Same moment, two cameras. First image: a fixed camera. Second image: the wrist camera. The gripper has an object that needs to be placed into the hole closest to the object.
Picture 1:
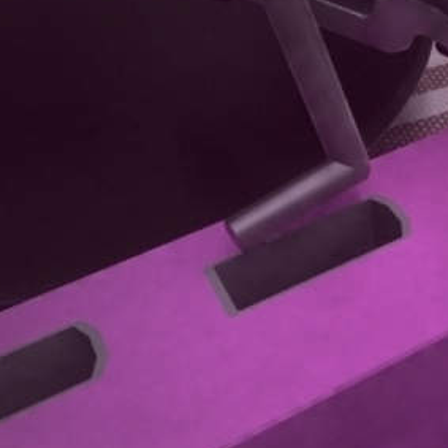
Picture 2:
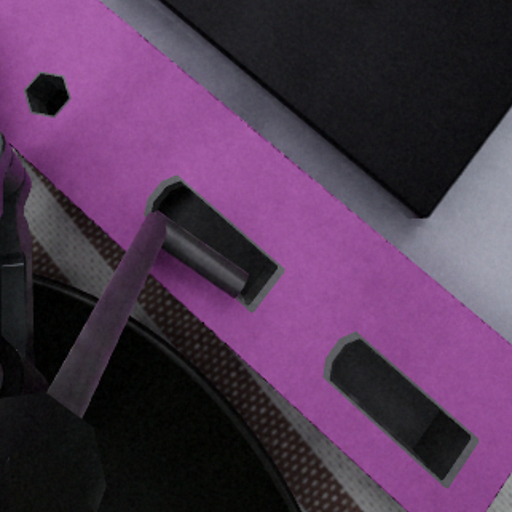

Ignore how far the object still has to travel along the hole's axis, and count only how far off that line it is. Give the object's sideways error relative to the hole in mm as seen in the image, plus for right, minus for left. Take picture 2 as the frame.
-3.8 mm
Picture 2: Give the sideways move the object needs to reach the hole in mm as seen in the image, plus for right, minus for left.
+3.8 mm
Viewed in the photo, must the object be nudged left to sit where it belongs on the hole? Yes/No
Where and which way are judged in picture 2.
No
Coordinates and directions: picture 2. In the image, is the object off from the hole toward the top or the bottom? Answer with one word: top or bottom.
bottom
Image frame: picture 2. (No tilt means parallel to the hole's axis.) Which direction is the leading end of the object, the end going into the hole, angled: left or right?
right
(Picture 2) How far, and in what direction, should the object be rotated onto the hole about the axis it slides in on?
6 degrees clockwise
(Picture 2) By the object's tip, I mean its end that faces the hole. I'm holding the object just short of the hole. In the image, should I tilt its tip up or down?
Down
